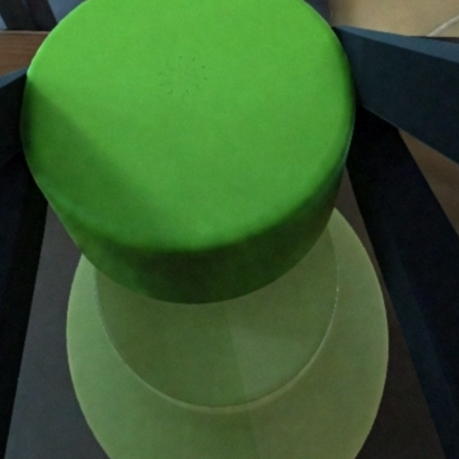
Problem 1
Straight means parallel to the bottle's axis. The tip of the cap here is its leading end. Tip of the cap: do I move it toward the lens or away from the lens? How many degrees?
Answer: Away from the lens, 3°
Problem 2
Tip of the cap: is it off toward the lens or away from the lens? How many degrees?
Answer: Toward the lens, 3°
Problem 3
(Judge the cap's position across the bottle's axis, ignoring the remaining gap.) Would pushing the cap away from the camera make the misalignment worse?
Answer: Yes
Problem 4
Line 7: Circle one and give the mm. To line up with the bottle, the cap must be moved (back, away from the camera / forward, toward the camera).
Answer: Forward, toward the camera, 14 mm
